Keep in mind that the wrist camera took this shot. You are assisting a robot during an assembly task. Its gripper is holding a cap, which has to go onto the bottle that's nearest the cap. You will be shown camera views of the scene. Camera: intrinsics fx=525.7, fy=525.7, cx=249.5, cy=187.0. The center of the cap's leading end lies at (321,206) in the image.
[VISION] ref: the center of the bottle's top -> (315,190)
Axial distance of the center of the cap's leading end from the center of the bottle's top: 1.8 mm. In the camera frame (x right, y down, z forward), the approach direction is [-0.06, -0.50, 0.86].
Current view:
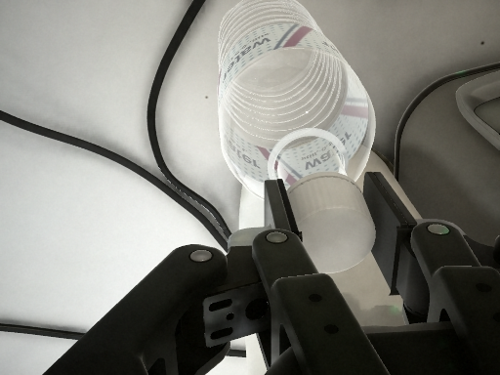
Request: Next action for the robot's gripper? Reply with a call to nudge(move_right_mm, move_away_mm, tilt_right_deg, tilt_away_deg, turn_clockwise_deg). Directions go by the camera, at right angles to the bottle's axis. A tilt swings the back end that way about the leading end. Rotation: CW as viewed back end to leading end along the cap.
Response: nudge(-0.2, -5.5, 1, -5, 0)
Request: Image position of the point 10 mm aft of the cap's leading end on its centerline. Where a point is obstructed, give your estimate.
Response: (327,225)
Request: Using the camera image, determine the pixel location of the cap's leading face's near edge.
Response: (310,174)
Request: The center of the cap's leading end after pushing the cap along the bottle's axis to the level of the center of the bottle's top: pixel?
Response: (320,203)
